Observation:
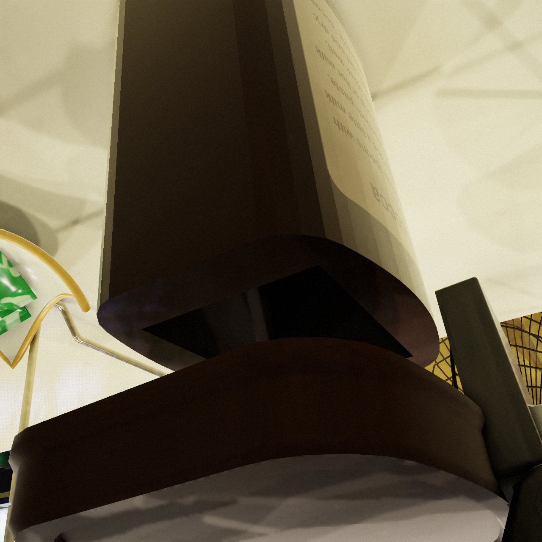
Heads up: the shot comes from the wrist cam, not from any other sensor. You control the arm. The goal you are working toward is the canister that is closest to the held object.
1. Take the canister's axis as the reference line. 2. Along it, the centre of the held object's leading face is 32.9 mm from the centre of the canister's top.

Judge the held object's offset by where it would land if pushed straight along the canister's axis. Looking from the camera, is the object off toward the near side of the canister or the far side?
Near side
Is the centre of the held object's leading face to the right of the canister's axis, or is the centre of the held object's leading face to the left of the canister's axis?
Left
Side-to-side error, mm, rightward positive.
-1 mm
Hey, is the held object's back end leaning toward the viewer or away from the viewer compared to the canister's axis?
Toward
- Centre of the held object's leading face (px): (306, 476)
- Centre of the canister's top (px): (294, 344)
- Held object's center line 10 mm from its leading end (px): (314, 534)
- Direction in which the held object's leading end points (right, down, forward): [-0.09, -0.78, 0.62]
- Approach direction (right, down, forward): [-0.10, -0.86, 0.50]
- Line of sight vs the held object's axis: 74°
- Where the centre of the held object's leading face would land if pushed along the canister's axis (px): (286, 317)
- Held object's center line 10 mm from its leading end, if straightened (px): (314, 535)
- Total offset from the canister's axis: 16 mm
